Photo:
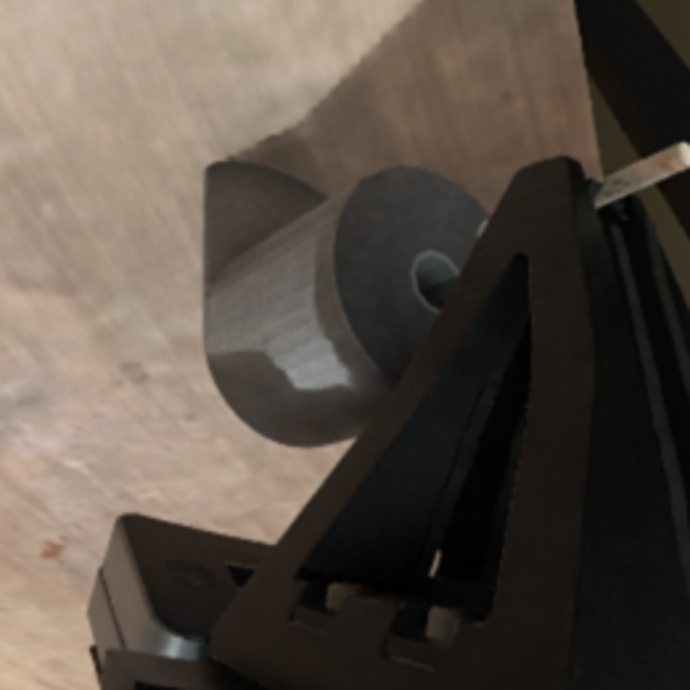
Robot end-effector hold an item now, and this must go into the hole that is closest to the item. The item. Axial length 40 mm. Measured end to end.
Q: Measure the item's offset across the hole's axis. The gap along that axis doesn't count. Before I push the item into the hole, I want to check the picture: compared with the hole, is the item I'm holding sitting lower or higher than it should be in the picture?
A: higher

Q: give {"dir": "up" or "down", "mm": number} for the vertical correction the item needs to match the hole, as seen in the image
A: {"dir": "down", "mm": 2.6}

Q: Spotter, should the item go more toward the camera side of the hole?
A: No

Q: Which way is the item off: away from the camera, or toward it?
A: toward

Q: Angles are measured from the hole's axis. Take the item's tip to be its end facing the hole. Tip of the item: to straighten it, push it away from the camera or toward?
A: Toward

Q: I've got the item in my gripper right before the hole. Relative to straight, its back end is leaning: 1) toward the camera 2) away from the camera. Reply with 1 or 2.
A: 1
